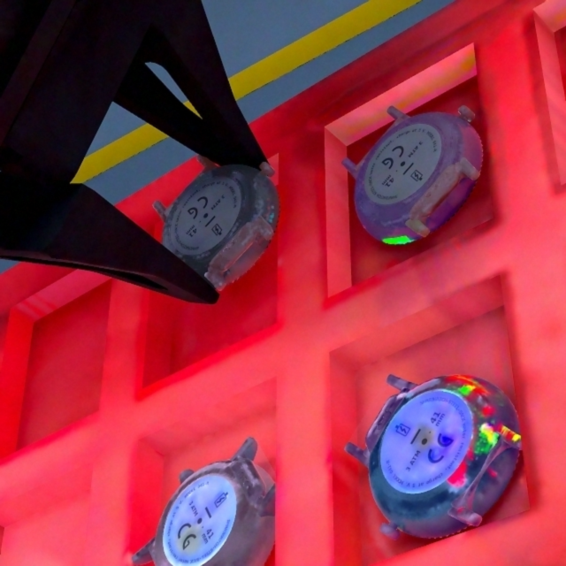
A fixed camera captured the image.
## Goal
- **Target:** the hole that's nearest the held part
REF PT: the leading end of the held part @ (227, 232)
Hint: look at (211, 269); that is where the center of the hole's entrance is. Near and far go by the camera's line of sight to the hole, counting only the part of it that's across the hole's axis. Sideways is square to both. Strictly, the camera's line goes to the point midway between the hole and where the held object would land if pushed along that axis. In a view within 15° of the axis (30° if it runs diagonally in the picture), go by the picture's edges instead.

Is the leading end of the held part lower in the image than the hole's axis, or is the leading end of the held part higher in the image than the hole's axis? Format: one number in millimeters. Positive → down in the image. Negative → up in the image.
-12.3
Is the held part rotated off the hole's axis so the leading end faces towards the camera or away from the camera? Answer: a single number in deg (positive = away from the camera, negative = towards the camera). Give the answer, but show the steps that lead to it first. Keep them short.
If it were straight, the held part would be seen about 56° from end-on
It's seen about 50° from end-on
Its rear end leans 56 - 50 = 6° towards the camera, so its leading end points away from the camera
Final answer: 6
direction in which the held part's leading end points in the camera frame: [0.58, 0.45, 0.68]
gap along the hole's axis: 4.9 mm
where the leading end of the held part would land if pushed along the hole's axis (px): (237, 240)
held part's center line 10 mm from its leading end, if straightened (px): (205, 216)
